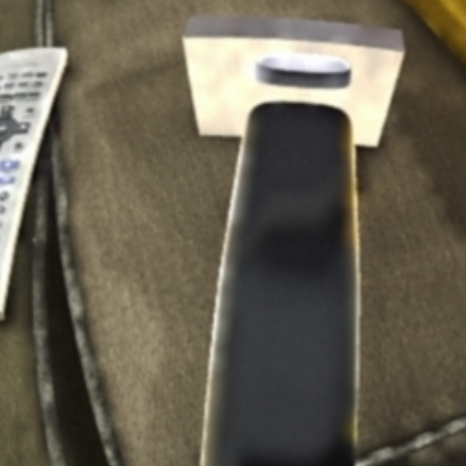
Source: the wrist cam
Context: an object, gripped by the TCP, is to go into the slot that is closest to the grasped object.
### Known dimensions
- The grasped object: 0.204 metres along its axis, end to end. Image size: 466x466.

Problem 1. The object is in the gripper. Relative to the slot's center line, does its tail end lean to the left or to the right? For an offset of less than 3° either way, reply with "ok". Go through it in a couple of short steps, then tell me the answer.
Leading end at (300, 113)
50 mm back along its center line: (293, 219)
If it were straight, that would be at (293, 217)
The difference has a component of 0.5 px to the right
At about 2.85 px/mm, that's 0.5 / 2.85 = 0.2 mm
Its tail end leans asin(0.2 / 50) = 0° that way
Answer: ok
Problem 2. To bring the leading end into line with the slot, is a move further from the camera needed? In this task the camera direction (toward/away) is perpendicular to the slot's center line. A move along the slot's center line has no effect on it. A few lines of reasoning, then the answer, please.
Leading end at (300, 113), slot at (303, 71)
Gap along the axis ≈ 33.7 mm
Pushed straight in, it lands at (304, 60)
Its miss has a component of 11.9 px nearer to the camera
Scale that way ≈ 1.6 px/mm
Offset = 11.9 / 1.6 = 7.4 mm
Answer: Yes
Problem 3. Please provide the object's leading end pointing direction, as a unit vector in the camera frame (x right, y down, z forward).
[0.06, -0.97, 0.25]
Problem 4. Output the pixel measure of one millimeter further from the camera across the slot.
1.6
